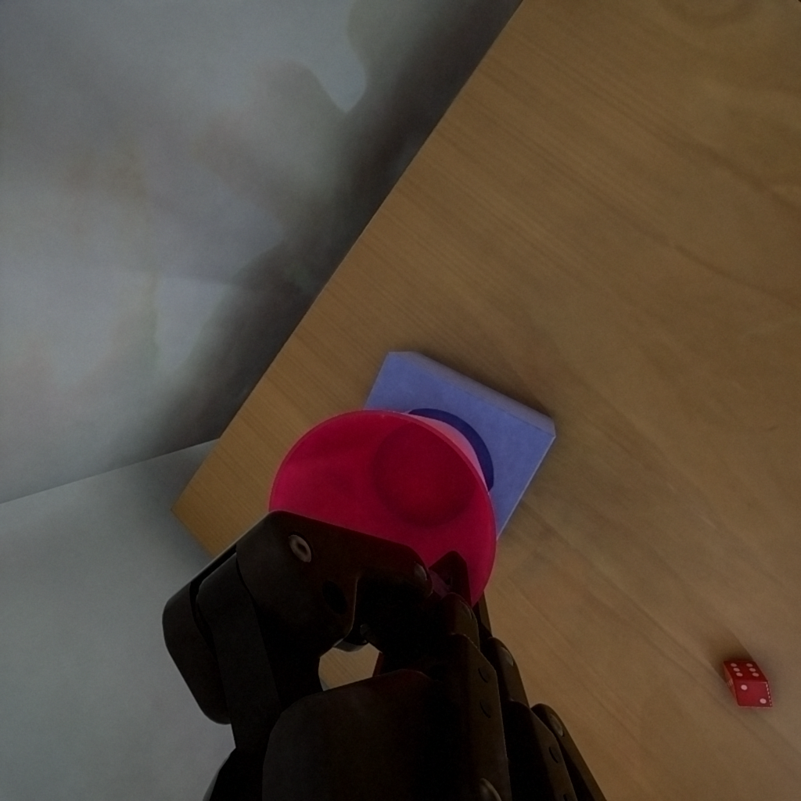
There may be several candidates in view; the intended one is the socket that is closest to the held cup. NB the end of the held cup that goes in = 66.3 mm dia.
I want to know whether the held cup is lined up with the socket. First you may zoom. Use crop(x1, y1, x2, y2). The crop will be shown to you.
crop(310, 370, 550, 610)
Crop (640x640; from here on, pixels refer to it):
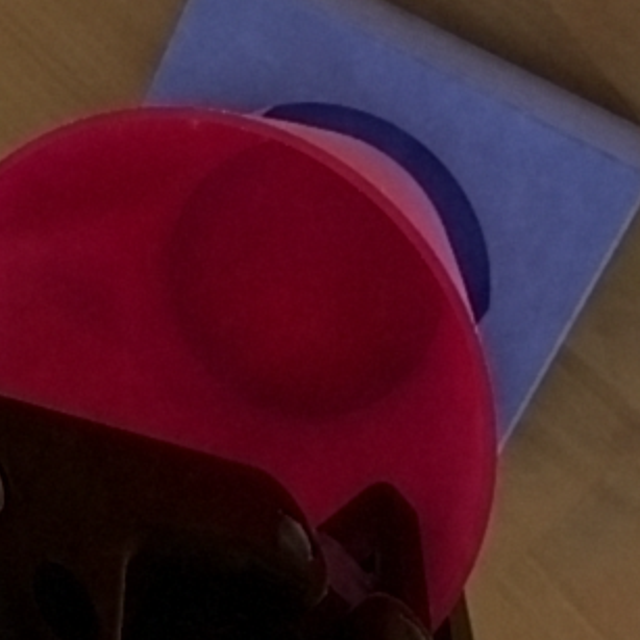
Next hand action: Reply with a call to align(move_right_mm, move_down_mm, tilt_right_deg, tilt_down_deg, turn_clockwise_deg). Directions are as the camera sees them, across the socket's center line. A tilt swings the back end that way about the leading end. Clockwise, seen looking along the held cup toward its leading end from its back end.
align(0.9, 0.8, -4, 3, 0)
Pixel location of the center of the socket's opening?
(315, 273)
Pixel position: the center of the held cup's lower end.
(305, 274)
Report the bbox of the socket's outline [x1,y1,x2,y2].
[155, 102, 490, 439]
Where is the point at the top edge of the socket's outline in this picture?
(316, 102)
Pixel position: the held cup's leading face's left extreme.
(165, 263)
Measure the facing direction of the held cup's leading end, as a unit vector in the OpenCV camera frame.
[0.25, -0.05, 0.97]
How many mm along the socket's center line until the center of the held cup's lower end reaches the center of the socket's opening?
4.0 mm
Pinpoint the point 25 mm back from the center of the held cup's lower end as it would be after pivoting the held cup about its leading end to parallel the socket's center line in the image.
(268, 312)
